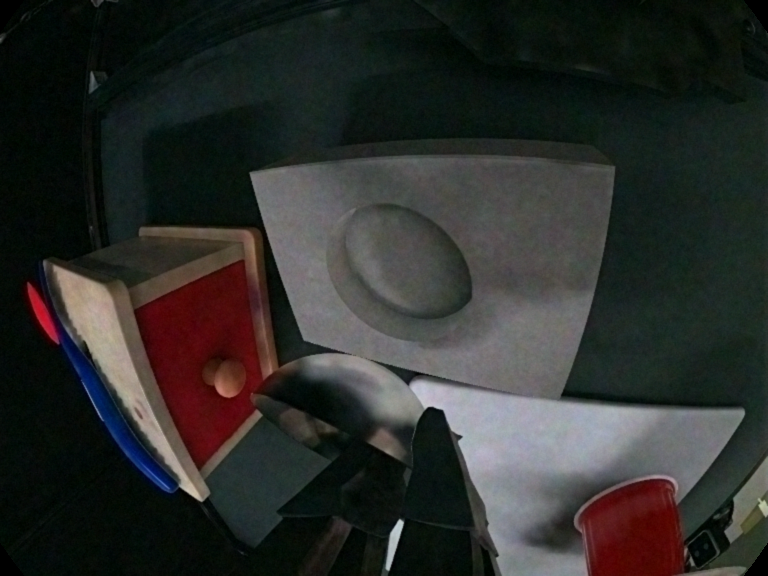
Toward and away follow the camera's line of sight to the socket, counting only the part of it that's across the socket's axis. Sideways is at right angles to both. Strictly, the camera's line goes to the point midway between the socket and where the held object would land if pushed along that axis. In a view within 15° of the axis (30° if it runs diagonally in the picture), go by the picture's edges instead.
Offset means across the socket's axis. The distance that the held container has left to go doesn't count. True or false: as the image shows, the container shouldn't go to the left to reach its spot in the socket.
False
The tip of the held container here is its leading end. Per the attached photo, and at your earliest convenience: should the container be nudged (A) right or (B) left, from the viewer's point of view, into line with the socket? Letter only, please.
B
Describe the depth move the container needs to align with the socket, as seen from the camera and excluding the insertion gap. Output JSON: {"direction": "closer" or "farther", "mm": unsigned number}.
{"direction": "closer", "mm": 10.1}
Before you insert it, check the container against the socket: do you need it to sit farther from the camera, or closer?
Closer
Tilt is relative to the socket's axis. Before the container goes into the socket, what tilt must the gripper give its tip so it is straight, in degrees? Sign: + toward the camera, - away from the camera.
-8°
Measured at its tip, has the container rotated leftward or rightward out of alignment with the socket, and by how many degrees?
Leftward, 6°
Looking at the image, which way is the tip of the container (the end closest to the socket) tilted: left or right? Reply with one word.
left
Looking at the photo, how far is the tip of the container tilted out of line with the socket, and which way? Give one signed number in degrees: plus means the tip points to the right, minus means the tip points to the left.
-6°
